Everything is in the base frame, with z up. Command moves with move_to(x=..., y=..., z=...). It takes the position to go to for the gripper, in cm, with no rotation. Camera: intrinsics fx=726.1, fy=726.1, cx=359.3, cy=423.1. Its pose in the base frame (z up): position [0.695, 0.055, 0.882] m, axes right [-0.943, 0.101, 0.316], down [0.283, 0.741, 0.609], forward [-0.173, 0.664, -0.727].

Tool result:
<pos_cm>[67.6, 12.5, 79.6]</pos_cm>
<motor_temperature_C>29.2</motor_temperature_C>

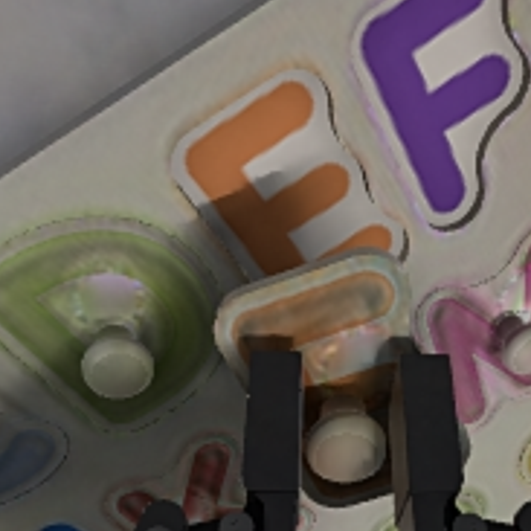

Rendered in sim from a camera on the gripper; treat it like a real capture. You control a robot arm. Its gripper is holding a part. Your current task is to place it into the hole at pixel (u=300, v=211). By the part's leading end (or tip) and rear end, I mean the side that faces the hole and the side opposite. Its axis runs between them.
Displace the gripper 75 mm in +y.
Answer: move_to(x=67.6, y=20.0, z=79.6)
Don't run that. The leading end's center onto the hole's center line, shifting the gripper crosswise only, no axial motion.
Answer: move_to(x=67.3, y=11.0, z=79.6)
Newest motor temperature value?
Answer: 29.2 C
